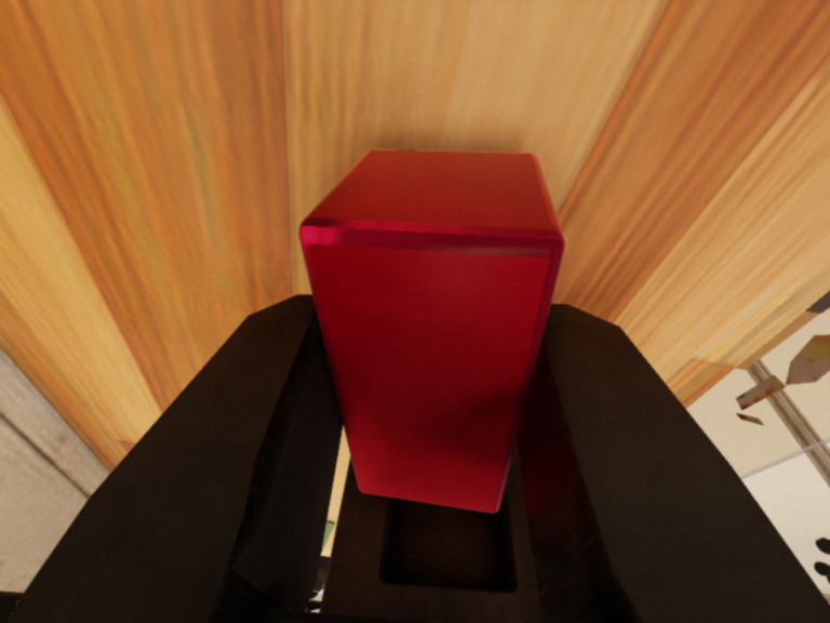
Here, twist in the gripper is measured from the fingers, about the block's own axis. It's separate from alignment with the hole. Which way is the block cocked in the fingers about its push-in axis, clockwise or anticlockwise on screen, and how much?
clockwise, 6°

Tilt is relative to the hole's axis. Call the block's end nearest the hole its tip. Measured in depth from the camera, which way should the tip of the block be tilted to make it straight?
Away from the camera

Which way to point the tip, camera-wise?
Away from the camera.

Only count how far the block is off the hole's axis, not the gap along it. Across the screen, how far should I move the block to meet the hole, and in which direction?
3.6 mm to the right

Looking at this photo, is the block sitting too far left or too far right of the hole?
It's sitting too far left.

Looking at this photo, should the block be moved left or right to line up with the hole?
It should be moved right.

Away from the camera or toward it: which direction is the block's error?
Away from the camera.

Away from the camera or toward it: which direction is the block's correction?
Toward the camera.

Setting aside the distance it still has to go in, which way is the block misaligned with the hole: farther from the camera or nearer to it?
Farther

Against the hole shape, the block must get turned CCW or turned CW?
CCW

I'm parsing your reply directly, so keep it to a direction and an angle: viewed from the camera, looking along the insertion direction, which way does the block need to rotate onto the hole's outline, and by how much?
counterclockwise 5°
